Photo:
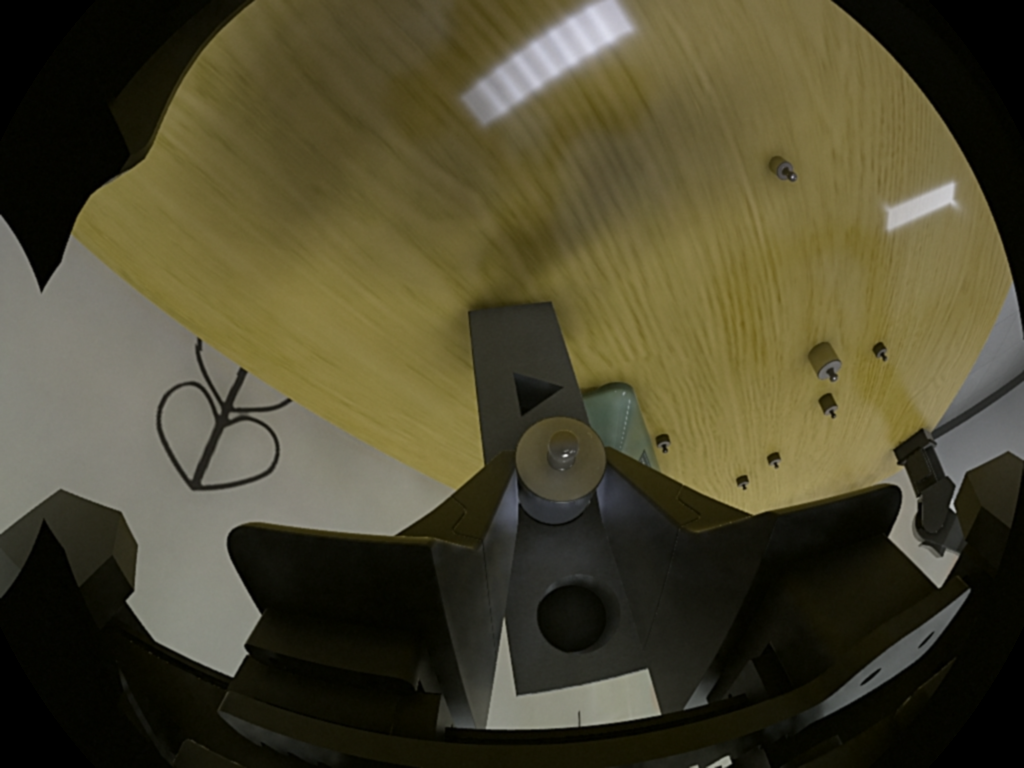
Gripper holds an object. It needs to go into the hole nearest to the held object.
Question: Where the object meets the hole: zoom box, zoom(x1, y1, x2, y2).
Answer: zoom(460, 370, 670, 580)
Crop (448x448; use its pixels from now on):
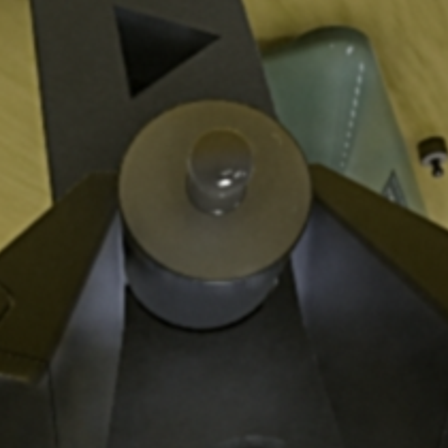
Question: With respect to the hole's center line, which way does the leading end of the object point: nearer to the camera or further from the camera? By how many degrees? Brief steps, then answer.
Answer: Leading end at [201, 251]
30 mm back along its center line: [218, 176]
If it were straight, that would be at [216, 149]
The difference has a component of 25.9 px nearer to the camera
At about 7.7 px/mm, that's 25.9 / 7.7 = 3.4 mm
Its rear end leans asin(3.4 / 30) = 7° that way, so its leading end points further from the camera
Answer: further, 7°
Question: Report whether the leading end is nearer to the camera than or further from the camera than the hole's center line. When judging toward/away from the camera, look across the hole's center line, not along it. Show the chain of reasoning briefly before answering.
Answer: Leading end at [201, 251], hole at [200, 256]
Gap along the axis ≈ 7.6 mm
Pushed straight in, it lands at [198, 270]
Its miss has a component of 13.4 px nearer to the camera
Scale that way ≈ 5.96 px/mm
Offset = 13.4 / 5.96 = 2.2 mm
Answer: nearer
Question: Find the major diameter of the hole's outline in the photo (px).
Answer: 160 px
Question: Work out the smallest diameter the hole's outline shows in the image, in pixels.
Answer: 146 px
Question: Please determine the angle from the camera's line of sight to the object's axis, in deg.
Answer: 17°
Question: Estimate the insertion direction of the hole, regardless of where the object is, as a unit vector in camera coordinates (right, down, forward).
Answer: [0.03, 0.61, 0.79]
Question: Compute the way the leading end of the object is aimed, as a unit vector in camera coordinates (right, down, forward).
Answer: [0.04, 0.52, 0.85]
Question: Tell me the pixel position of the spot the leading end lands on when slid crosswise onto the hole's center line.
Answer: [203, 237]
